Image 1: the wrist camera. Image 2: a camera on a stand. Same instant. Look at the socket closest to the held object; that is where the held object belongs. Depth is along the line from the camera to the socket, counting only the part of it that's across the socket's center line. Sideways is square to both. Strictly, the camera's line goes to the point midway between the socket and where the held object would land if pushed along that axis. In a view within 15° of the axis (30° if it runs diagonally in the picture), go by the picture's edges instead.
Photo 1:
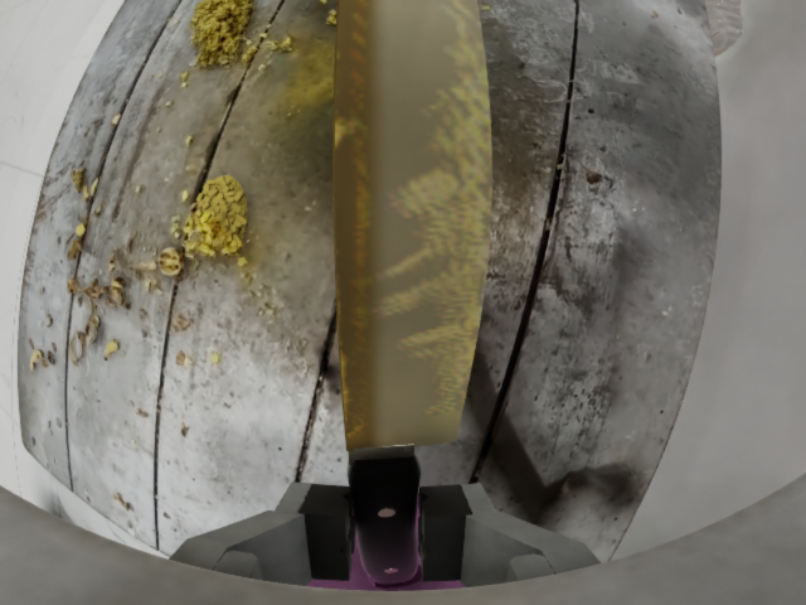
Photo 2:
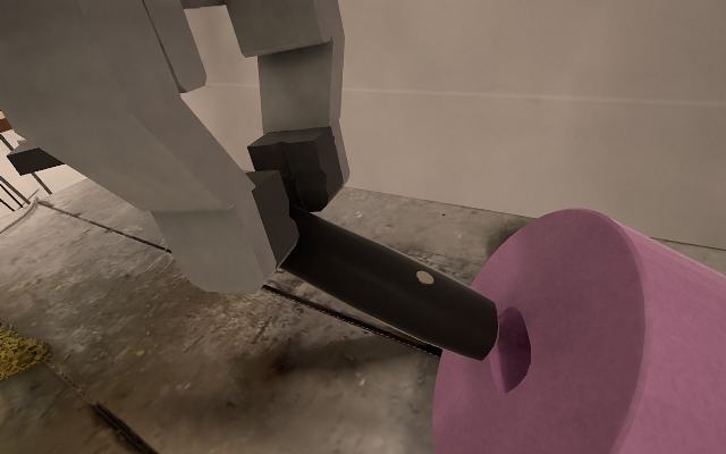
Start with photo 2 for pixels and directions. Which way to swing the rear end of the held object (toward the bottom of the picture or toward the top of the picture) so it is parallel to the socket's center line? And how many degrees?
2.1 degrees down
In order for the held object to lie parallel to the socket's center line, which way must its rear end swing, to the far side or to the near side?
near side
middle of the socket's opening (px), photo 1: (395, 570)
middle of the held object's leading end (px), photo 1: (391, 572)
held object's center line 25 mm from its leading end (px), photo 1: (389, 547)
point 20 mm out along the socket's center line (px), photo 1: (386, 556)
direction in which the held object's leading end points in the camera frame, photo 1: [-0.01, 0.87, 0.49]
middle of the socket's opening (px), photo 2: (507, 346)
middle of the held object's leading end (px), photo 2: (492, 334)
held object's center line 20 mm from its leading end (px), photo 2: (411, 294)
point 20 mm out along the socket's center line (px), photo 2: (430, 311)
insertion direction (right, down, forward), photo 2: [0.90, 0.42, 0.09]
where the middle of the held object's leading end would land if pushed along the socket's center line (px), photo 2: (514, 344)
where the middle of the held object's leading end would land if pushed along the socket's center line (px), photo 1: (393, 576)
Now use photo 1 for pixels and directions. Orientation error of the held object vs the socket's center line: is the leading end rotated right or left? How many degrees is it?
8.7 degrees left
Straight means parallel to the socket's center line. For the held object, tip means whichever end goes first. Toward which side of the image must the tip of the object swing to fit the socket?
Right
